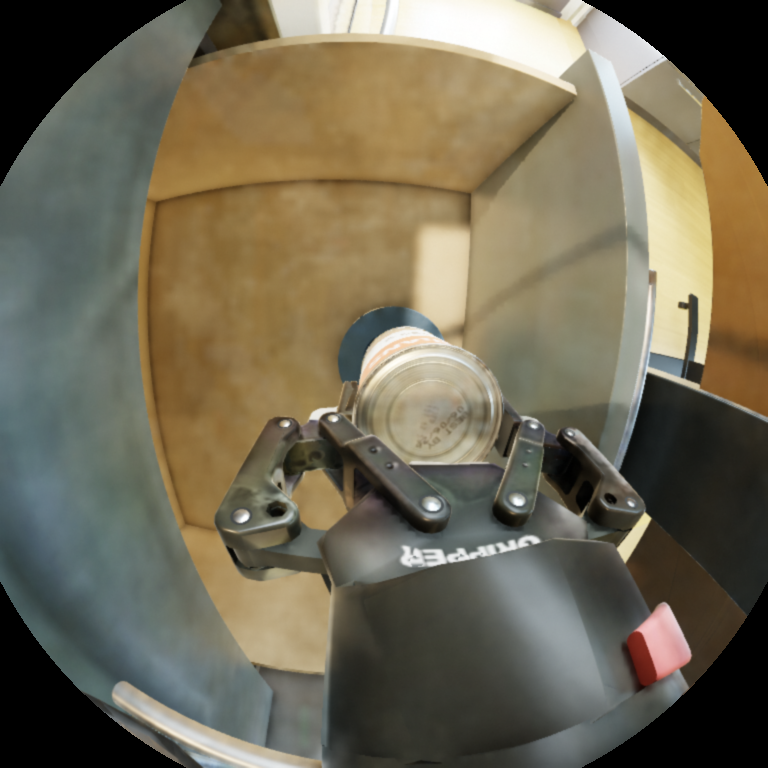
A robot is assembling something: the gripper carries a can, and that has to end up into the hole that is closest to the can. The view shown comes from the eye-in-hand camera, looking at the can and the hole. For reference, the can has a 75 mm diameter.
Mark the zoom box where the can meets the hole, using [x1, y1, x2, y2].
[270, 240, 480, 450]
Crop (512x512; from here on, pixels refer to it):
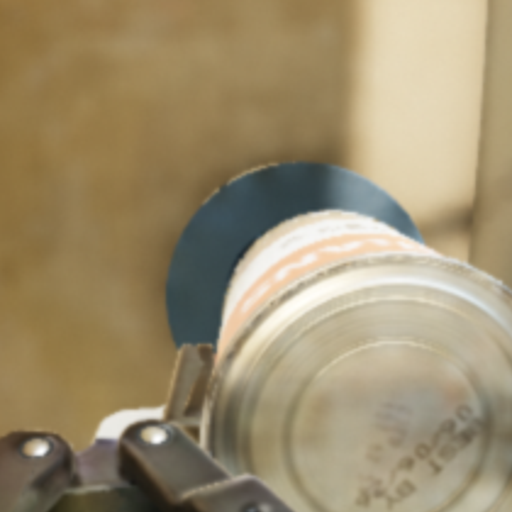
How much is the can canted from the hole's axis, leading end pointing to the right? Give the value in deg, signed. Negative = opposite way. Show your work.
Leading end at [332, 320]
50 mm back along its center line: [351, 359]
If it were straight, that would be at [356, 358]
The difference has a component of 4.7 px to the left
At about 3.58 px/mm, that's 4.7 / 3.58 = 1.3 mm
Its tail end leans asin(1.3 / 50) = 1° that way, so its leading end points to the right
So: +1
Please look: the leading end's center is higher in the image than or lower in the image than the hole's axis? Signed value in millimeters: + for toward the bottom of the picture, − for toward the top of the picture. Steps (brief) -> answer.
Leading end at [332, 320], hole at [302, 298]
Gap along the axis ≈ 106.9 mm
Pushed straight in, it lands at [303, 274]
Its miss has a component of 24.7 px toward the top of the picture
Scale that way ≈ 2.02 px/mm
Offset = 24.7 / 2.02 = 12.2 mm
So: -12.2
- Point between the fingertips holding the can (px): [367, 373]
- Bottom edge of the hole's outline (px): [301, 373]
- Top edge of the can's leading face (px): [334, 210]
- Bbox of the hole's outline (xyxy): [224, 221, 378, 373]
